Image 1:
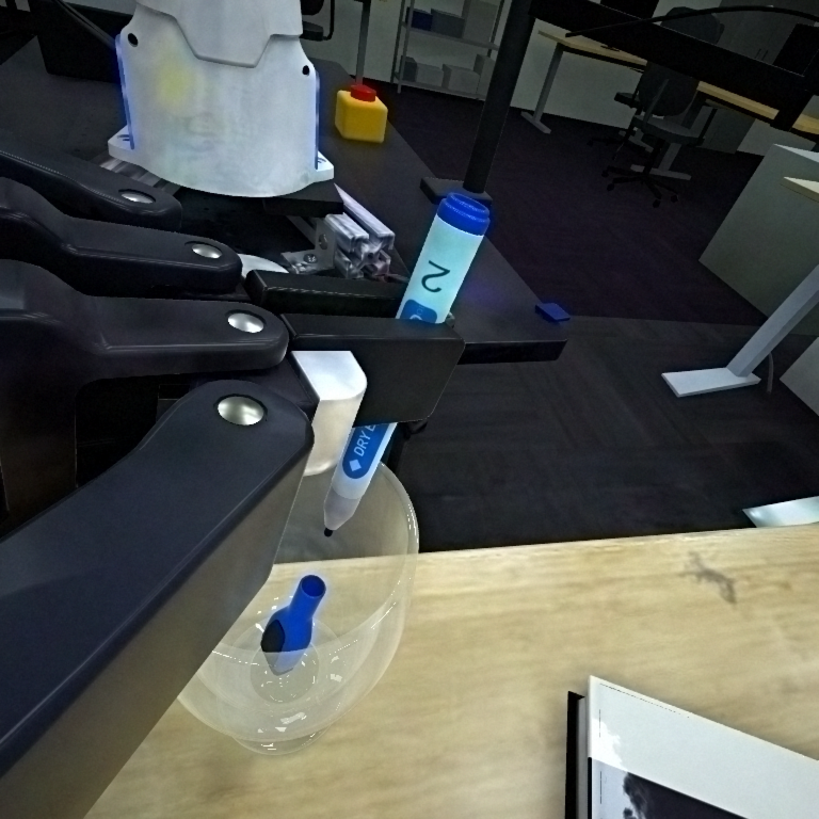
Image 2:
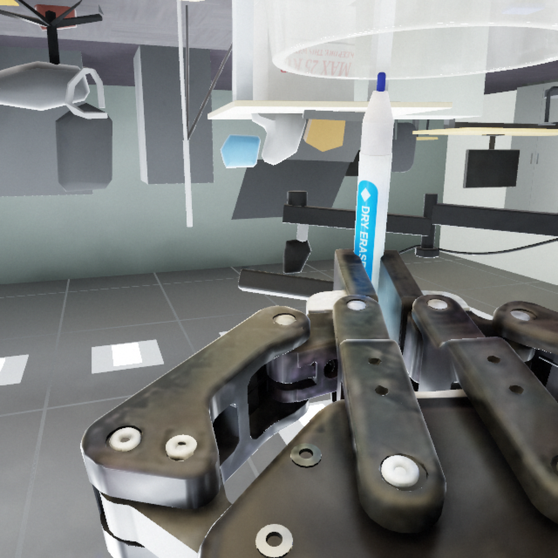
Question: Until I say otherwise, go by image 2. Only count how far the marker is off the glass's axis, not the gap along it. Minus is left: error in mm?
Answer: -10.4 mm

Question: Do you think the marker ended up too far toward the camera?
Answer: No

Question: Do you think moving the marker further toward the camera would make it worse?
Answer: No

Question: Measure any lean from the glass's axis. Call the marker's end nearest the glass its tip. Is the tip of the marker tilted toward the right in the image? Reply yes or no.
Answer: yes

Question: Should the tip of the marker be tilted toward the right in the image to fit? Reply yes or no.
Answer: no

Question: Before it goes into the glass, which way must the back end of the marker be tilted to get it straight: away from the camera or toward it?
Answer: The back end must be tilted 11° toward the camera.

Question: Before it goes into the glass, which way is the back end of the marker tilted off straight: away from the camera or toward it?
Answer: The back end is tilted 11° away from the camera.
